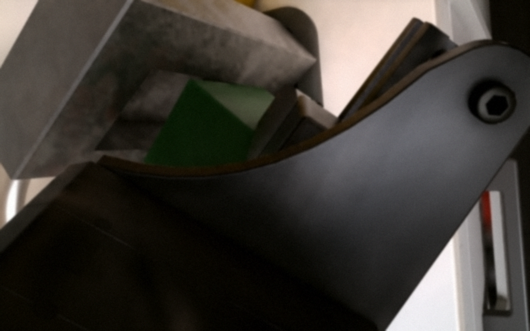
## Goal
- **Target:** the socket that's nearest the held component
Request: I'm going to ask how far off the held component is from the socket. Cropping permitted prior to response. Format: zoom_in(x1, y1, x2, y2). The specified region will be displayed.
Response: zoom_in(20, 0, 320, 300)
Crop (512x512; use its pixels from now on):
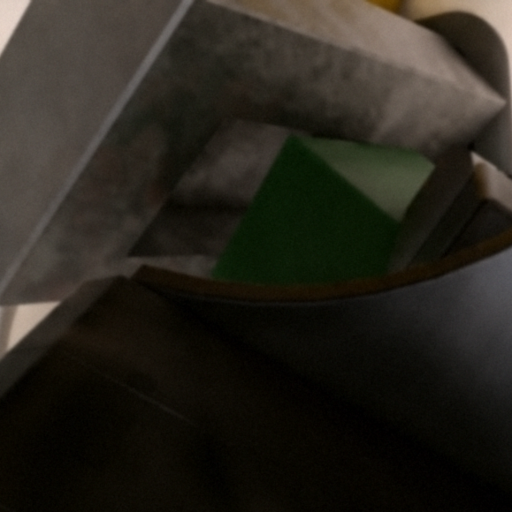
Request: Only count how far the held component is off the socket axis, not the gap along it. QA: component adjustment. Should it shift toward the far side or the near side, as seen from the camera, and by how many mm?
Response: Far side, 3 mm
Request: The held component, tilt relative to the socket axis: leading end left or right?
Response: left
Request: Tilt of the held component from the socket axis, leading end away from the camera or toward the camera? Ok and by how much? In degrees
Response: away, 1 degree
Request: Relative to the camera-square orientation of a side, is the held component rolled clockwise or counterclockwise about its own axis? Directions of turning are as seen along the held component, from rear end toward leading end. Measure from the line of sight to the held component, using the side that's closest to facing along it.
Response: counterclockwise
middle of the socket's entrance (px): (264, 196)
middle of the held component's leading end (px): (320, 205)
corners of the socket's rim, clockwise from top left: (226, 116), (380, 144), (291, 252), (124, 257)
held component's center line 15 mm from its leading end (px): (384, 261)
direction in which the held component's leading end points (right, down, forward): [-0.73, -0.62, 0.30]
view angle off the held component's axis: 64 degrees
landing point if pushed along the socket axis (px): (288, 166)
